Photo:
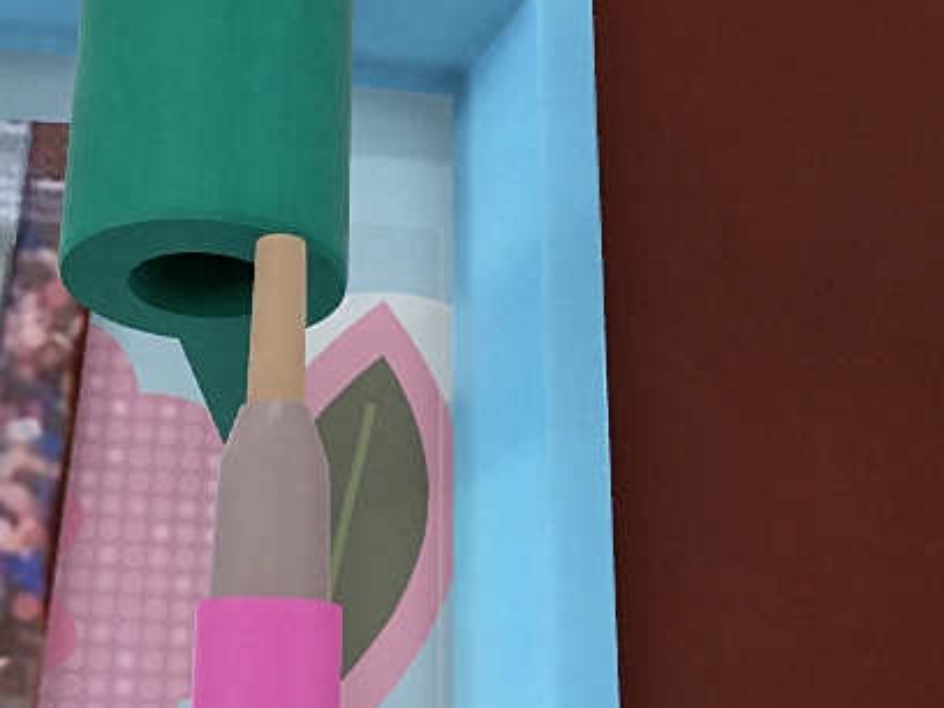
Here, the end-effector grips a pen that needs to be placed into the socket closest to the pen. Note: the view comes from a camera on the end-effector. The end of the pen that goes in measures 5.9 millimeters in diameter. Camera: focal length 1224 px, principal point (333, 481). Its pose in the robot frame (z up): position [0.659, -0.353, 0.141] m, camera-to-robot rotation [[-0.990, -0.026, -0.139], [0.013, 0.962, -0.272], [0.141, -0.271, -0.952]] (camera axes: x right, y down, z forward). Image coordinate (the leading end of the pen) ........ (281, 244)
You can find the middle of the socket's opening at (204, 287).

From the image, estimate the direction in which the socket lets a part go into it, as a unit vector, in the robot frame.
[-0.03, -1.00, 0.00]
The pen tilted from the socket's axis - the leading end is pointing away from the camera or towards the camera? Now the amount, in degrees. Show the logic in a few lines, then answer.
If it were straight, the pen would be seen about 63° from end-on
It's seen about 66° from end-on
Its back end leans 66 - 63 = 3° away from the camera, so its leading end points towards the camera
Answer: 3° towards
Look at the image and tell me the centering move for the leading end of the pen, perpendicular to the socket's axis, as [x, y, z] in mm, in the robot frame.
[3.7, -0.1, -10.3]
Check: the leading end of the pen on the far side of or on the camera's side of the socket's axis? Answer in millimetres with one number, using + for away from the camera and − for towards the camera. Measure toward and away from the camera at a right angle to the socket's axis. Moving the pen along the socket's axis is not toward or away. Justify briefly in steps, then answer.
Leading end at (281, 244), socket at (204, 287)
Gap along the axis ≈ 2.0 mm
Pushed straight in, it lands at (282, 210)
Its miss has a component of 81.0 px towards the camera
Scale that way ≈ 8.03 px/mm
Offset = 81.0 / 8.03 = 10.1 mm
Answer: -10.1
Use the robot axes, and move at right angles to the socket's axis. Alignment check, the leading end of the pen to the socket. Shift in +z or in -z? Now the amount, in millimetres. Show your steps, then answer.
Move right ≈ -4.2 mm, along [-1.00, 0.03, 0.05]
Move away from the camera ≈ 10.1 mm, along [-0.05, 0.00, -1.00]
z: -4.2 × 0.05 + 10.1 × -1.0 = -10.3 mm
Answer: 10.3 mm -z
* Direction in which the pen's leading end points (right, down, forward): [0.02, -0.98, 0.22]
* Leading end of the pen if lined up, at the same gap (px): (202, 317)
